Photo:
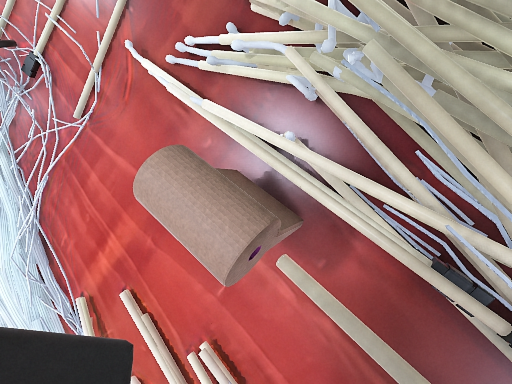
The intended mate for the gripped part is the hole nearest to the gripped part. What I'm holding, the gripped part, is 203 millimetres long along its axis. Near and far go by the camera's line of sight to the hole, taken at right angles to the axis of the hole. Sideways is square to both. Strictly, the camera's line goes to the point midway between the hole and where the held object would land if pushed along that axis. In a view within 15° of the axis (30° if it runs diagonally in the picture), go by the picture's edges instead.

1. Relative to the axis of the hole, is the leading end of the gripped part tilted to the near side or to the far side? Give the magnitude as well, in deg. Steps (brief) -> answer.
If it were straight, the gripped part would be seen about 83° from end-on
It's seen about 68° from end-on
Its tail end leans 83 - 68 = 15° to the near side, so its leading end points to the far side
Answer: 15 degrees to the far side
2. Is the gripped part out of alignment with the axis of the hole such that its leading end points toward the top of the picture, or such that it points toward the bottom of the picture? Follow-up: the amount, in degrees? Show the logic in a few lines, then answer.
Leading end at (281, 260)
30 mm back along its center line: (360, 333)
If it were straight, that would be at (361, 327)
The difference has a component of 5.4 px toward the bottom of the picture
At about 3.65 px/mm, that's 5.4 / 3.65 = 1.5 mm
Its tail end leans asin(1.5 / 30) = 3° that way, so its leading end points toward the top of the picture
Answer: 3 degrees up
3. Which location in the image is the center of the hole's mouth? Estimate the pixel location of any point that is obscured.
(254, 253)
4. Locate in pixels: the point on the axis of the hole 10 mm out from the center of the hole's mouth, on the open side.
(277, 272)
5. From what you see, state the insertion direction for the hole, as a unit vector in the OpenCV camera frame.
[-0.75, -0.57, 0.35]
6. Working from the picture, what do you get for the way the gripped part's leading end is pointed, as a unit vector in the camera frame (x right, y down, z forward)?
[-0.64, -0.50, 0.58]
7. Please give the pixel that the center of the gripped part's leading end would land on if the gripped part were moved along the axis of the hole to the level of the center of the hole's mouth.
(261, 243)
